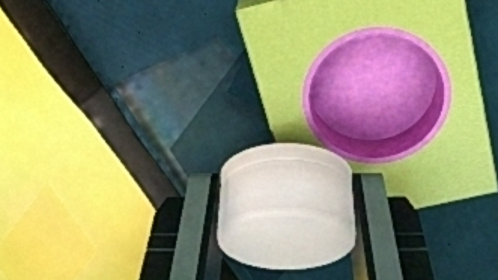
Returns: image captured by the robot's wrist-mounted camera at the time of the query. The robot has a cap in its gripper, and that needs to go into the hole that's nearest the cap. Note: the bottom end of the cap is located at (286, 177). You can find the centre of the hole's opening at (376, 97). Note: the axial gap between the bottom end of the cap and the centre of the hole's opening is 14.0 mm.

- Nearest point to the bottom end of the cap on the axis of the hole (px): (383, 121)

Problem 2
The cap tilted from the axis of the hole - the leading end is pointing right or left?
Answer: Right

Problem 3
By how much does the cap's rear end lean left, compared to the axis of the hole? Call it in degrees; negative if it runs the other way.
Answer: 3
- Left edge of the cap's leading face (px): (221, 181)
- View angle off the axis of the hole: 25°
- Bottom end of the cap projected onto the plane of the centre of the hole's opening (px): (287, 149)

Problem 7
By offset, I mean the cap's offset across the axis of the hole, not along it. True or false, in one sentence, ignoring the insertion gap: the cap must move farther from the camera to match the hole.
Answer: False, it must not move farther from the camera.

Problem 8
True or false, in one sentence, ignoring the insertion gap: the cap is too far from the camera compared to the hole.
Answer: True, it is too far from the camera.
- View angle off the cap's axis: 62°
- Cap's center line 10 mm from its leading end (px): (286, 216)
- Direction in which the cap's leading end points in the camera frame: [0.00, -0.77, 0.64]
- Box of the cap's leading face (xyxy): [220, 142, 352, 207]

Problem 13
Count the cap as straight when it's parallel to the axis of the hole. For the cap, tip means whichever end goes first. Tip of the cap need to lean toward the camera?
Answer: No

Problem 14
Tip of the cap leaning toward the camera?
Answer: Yes
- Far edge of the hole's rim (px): (382, 157)
